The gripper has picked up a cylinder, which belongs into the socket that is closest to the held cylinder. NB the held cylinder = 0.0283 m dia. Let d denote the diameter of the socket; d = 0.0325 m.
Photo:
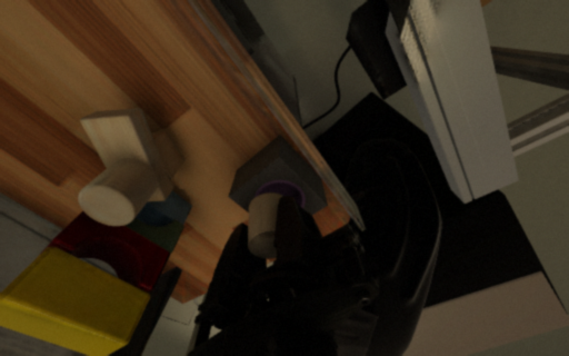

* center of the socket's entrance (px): (279, 201)
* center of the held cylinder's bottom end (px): (269, 207)
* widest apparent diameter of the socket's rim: 45 px
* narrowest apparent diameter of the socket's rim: 35 px
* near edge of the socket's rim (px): (281, 182)
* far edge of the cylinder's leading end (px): (269, 220)
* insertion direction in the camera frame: [0.00, -0.55, 0.84]
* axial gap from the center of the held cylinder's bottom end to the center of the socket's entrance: 11 mm
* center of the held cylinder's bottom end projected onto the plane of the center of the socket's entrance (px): (270, 197)
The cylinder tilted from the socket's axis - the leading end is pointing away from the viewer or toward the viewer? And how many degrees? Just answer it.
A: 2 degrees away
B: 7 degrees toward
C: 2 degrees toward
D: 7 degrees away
B
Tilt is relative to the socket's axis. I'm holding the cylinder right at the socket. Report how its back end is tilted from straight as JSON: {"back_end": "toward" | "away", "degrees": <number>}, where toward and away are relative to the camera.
{"back_end": "away", "degrees": 7}
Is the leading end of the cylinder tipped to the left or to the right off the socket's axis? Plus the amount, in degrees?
6 degrees left
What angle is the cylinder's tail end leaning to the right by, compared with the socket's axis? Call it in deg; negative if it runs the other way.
6
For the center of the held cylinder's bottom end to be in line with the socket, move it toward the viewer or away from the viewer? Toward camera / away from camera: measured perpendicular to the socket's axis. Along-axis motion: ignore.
away
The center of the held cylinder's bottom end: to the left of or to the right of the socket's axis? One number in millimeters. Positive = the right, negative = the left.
-7
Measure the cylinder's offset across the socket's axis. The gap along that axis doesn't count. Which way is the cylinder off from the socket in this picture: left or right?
left
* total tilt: 9 degrees
